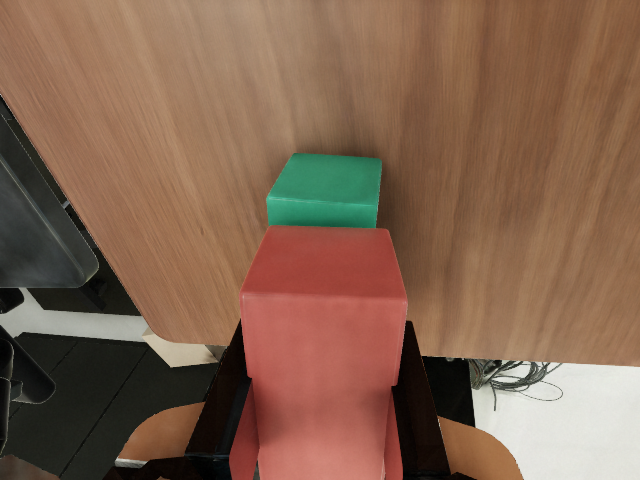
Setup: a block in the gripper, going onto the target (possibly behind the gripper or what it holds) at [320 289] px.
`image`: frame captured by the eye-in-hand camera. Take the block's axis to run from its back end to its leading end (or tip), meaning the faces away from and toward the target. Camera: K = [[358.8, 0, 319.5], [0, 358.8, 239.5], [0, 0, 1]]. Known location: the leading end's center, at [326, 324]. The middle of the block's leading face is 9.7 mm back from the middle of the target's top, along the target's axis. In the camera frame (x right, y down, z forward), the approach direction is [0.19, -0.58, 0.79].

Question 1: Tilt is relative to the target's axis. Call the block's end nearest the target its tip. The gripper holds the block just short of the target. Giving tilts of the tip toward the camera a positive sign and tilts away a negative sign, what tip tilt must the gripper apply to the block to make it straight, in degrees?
+11°

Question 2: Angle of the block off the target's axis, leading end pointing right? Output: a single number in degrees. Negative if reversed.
-5

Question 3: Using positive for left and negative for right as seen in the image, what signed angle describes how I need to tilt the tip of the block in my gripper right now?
-5°

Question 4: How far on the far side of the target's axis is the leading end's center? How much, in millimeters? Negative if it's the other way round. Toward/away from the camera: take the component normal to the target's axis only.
+2.9

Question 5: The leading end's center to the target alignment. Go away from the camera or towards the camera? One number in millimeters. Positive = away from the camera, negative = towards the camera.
-2.9

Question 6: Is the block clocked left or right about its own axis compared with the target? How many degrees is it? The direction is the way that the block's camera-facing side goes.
left, 1°

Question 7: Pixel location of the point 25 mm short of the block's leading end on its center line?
[320, 400]

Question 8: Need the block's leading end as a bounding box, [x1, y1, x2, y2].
[268, 223, 389, 402]

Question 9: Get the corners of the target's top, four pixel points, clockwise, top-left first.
[263, 195], [379, 206], [362, 358], [280, 345]

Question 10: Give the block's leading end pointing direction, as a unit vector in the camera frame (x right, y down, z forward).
[0.07, -0.44, 0.90]

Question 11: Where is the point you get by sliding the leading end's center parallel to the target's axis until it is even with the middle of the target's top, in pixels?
[332, 299]

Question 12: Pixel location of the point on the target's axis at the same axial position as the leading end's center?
[313, 313]
